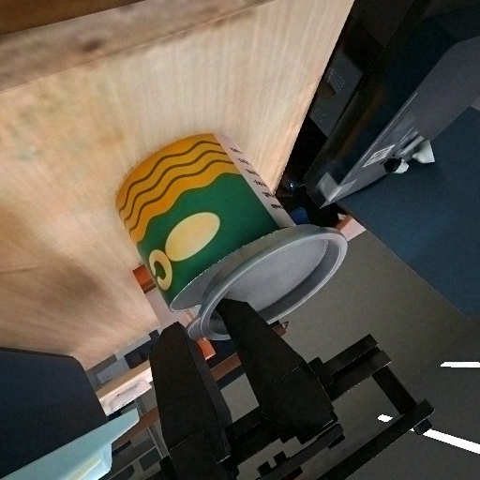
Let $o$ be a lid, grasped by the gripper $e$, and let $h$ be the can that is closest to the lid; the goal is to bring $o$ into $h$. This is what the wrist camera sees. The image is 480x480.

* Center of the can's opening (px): (236, 271)
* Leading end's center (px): (266, 275)
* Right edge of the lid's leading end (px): (325, 236)
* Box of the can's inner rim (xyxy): [172, 228, 296, 310]
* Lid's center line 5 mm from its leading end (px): (272, 284)
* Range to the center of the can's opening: 14.0 cm
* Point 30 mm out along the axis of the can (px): (275, 332)
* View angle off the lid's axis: 67.0°
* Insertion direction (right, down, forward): [-0.53, -0.80, 0.27]
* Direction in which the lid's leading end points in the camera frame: [-0.47, -0.72, 0.51]
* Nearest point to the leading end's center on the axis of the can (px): (248, 289)
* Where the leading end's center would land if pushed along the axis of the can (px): (253, 256)

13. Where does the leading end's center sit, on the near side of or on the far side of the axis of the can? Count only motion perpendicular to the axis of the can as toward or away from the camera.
Near side

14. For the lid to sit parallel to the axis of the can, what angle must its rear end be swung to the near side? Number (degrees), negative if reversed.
-15.2

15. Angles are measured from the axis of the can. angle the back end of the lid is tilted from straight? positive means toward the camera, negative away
+15.2°

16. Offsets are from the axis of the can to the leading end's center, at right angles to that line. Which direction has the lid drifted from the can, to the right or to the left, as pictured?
It has drifted to the right.

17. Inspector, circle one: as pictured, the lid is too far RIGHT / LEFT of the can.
Right
